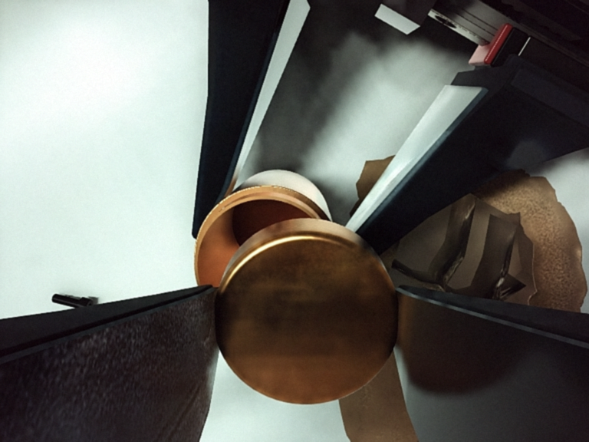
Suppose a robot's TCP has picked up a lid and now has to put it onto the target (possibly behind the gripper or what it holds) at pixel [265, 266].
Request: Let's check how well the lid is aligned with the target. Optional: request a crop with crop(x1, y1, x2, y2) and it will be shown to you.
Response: crop(160, 102, 500, 442)
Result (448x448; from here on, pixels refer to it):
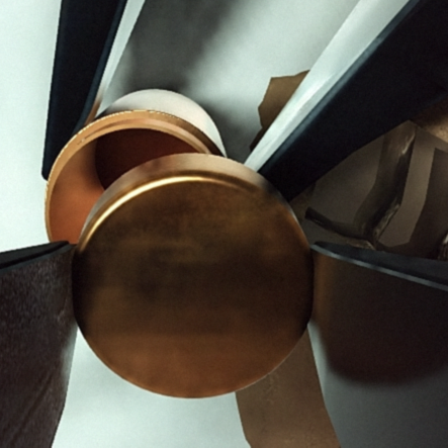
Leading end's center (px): (191, 262)
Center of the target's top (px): (138, 216)
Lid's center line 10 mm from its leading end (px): (192, 290)
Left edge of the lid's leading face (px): (78, 262)
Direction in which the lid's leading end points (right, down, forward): [0.00, -0.24, 0.97]
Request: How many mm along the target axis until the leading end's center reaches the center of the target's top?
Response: Can't tell exactly from nearly end-on: roughly 5 to 18 mm. A look from the side would settle it.
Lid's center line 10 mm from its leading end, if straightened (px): (191, 284)
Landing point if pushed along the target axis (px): (191, 242)
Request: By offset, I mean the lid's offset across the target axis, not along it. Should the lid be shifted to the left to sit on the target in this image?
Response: Yes
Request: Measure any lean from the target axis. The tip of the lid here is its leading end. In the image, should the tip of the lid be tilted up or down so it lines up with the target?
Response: down
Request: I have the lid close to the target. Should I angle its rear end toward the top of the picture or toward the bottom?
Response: Top
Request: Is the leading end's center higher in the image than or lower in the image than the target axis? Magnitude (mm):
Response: Lower, 4.2 mm
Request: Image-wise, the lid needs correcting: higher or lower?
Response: Higher
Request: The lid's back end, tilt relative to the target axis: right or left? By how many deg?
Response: Right, 0.8°
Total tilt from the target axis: 5.0°
